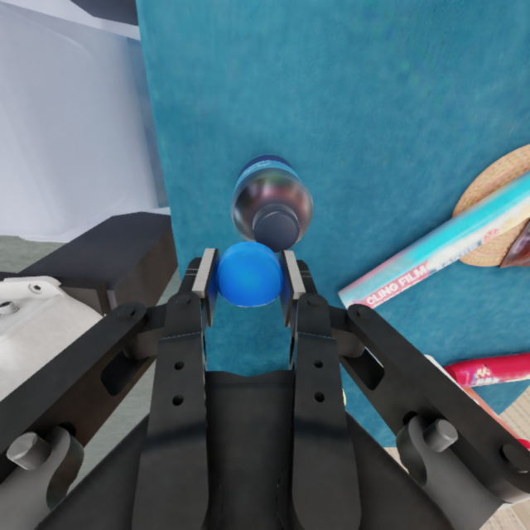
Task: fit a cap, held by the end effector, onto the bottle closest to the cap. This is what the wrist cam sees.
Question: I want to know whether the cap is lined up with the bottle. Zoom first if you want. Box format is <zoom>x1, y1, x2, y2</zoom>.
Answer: <zoom>190, 170, 330, 310</zoom>
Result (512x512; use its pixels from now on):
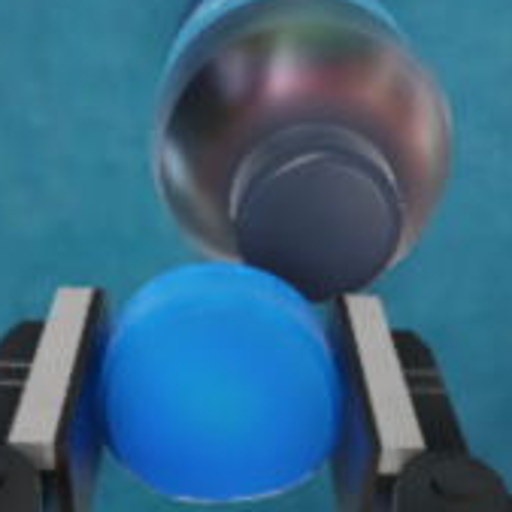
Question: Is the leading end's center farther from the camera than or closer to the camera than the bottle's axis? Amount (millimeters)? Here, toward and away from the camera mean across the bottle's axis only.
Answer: 13.7 mm farther
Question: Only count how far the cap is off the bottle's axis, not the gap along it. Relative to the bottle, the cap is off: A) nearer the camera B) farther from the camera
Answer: B
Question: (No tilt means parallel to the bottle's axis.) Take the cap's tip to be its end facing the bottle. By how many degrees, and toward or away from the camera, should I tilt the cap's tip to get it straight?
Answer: 8 degrees, toward the camera.
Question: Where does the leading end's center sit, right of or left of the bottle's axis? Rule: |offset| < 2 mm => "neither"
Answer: left
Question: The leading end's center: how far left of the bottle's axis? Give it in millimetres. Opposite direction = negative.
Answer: 17.5
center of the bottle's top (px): x=319, y=232
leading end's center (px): x=219, y=369
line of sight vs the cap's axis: 24 degrees
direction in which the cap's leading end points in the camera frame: [-0.06, -0.38, 0.92]
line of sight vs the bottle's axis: 23 degrees
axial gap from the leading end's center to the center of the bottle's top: 17.5 mm
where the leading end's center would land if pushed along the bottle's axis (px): x=220, y=315
